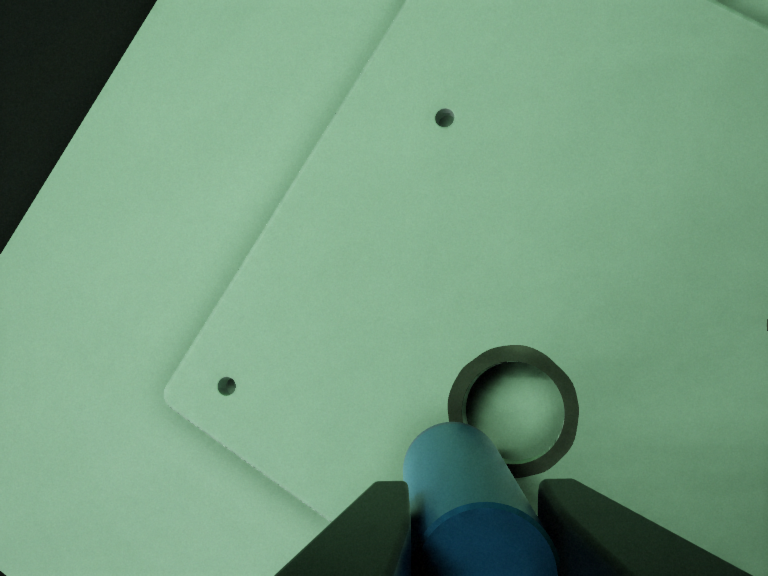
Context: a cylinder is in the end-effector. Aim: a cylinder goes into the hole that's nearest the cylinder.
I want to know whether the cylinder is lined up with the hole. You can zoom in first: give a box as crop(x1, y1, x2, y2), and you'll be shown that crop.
crop(220, 156, 640, 576)
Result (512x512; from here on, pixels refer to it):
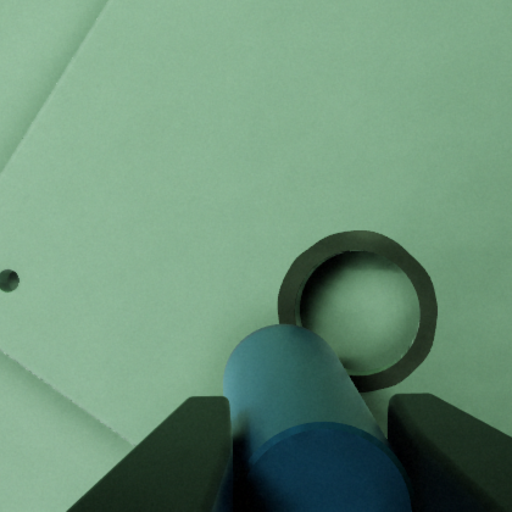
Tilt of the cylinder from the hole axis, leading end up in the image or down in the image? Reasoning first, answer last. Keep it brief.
Leading end at [283, 383]
30 mm back along its center line: [303, 448]
If it were straight, that would be at [250, 414]
The difference has a component of 33.6 px down in the image
At about 9.74 px/mm, that's 33.6 / 9.74 = 3.4 mm
Its rear end leans asin(3.4 / 30) = 7° that way, so its leading end points up in the image
Answer: up
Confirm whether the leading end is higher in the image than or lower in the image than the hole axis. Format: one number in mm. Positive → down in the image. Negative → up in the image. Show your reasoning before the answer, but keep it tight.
Leading end at [283, 383], hole at [356, 312]
Gap along the axis ≈ 5.7 mm
Pushed straight in, it lands at [287, 378]
Its miss has a component of 67.0 px down in the image
Scale that way ≈ 7.35 px/mm
Offset = 67.0 / 7.35 = 9.1 mm
Answer: 9.1
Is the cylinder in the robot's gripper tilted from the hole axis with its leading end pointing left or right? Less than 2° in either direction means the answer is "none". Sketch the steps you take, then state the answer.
Leading end at [283, 383]
30 mm back along its center line: [303, 448]
If it were straight, that would be at [250, 414]
The difference has a component of 51.9 px right
At about 9.51 px/mm, that's 51.9 / 9.51 = 5.5 mm
Its rear end leans asin(5.5 / 30) = 11° that way, so its leading end points left
Answer: left
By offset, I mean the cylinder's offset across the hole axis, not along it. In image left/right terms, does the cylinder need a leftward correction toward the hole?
No
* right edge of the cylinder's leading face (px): [343, 382]
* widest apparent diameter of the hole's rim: 128 px
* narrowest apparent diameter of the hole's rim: 123 px
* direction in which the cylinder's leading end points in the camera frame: [0.01, -0.01, 1.00]
